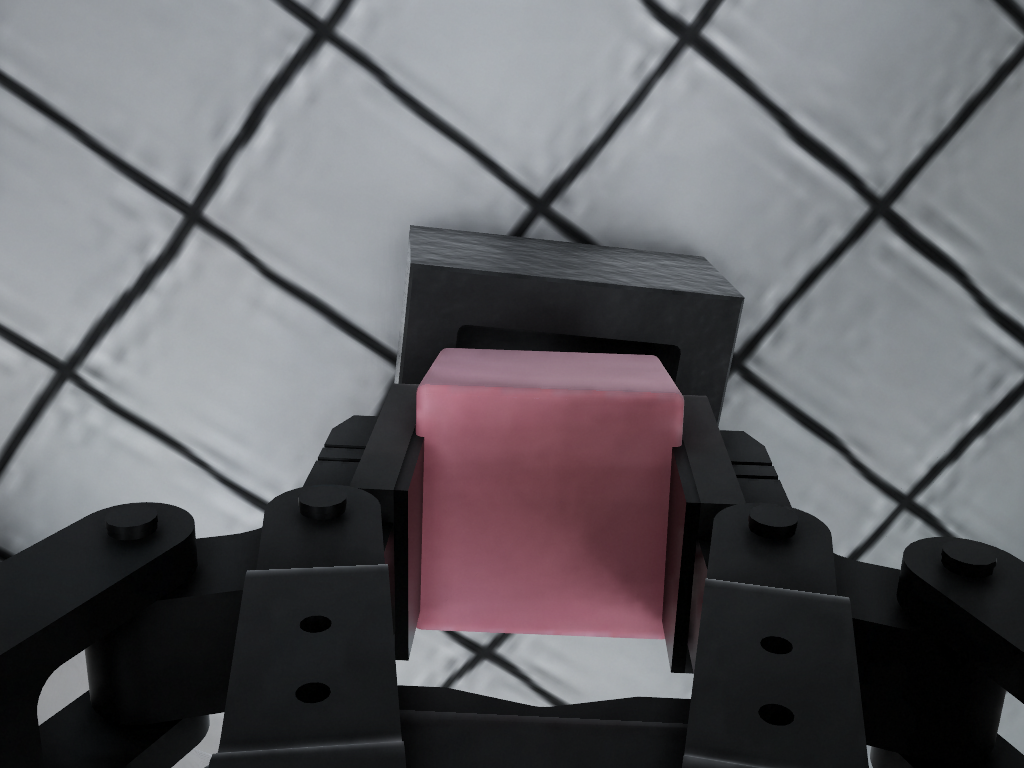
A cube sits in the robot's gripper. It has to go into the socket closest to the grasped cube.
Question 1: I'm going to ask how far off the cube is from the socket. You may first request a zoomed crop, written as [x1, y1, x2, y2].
[240, 150, 790, 700]
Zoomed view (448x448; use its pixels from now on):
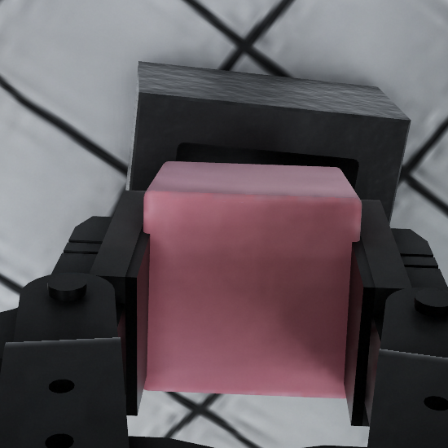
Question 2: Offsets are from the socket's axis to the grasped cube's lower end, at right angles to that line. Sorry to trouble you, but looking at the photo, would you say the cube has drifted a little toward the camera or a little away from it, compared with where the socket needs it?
toward
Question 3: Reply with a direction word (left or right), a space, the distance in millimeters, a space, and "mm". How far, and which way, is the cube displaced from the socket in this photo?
left 2.3 mm
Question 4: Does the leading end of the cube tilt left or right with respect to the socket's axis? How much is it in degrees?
right, 3°
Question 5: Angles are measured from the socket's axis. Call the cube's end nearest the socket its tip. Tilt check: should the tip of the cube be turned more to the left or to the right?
left
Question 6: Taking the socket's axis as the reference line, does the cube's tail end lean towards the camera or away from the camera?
towards
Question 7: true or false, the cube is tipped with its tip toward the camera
false
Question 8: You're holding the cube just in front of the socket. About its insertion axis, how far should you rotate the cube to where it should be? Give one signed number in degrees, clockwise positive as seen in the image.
+5°
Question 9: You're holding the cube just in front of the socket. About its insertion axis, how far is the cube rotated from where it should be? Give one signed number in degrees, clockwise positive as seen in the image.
-5°
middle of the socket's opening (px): (257, 233)
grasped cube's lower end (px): (249, 247)
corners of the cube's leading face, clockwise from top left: (163, 160), (341, 166), (332, 333), (159, 326)
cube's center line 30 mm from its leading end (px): (248, 292)
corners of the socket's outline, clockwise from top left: (177, 141), (360, 159), (330, 318), (158, 305)
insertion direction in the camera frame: [-0.09, -0.35, 0.93]
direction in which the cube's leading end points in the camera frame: [0.03, -0.17, 0.98]
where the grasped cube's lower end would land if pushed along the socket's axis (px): (242, 224)
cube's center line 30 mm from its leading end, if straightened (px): (270, 325)
